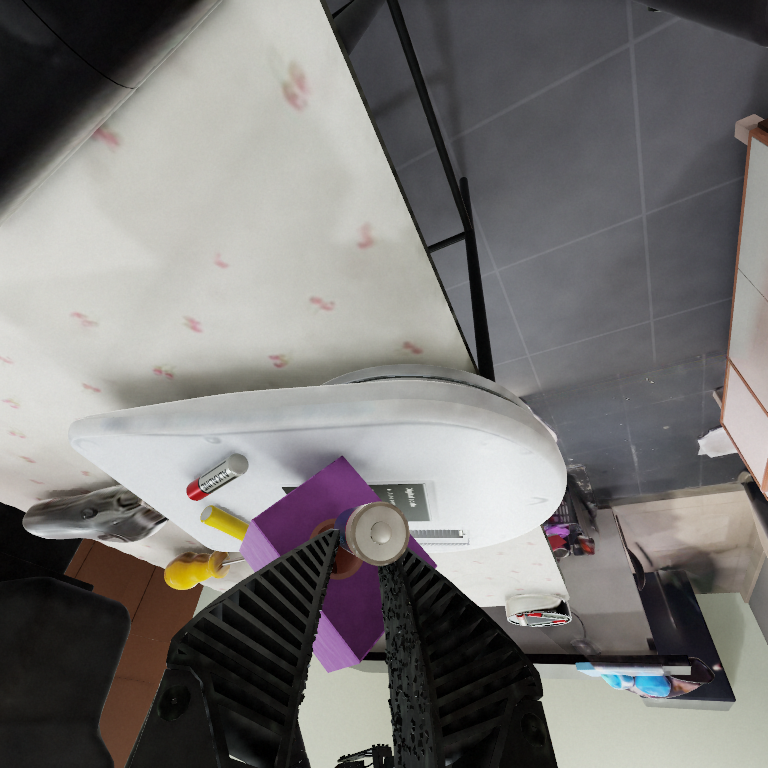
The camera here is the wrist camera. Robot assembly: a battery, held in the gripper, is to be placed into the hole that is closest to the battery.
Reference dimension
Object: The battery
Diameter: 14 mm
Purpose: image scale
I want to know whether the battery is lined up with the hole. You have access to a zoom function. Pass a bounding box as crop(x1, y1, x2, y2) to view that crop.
crop(270, 410, 510, 650)
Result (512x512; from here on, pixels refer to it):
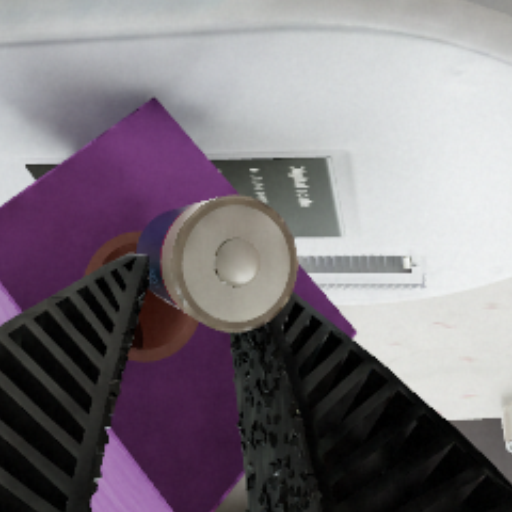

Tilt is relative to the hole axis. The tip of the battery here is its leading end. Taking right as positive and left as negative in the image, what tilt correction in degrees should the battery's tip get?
-9°

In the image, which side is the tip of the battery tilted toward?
Right

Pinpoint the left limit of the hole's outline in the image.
[92, 287]

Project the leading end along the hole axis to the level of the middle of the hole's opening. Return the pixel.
[142, 292]

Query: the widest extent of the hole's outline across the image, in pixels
108

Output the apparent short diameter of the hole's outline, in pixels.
99

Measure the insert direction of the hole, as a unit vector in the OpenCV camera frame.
[-0.38, 0.59, 0.71]

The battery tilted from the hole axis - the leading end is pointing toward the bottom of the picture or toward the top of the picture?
up

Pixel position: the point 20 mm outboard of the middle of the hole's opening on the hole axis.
[180, 255]

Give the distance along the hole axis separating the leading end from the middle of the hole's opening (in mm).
20.0

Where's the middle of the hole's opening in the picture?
[143, 293]

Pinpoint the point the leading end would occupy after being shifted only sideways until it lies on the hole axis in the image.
[180, 255]

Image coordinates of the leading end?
[179, 254]

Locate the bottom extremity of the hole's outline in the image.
[139, 349]

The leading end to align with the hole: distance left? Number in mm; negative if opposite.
-0.2

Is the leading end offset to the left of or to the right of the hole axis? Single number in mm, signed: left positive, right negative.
0.2

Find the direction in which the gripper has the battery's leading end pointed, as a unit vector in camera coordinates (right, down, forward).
[-0.20, 0.32, 0.93]

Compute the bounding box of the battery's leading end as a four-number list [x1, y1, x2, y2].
[135, 209, 221, 301]

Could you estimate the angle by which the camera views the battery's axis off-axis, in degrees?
7
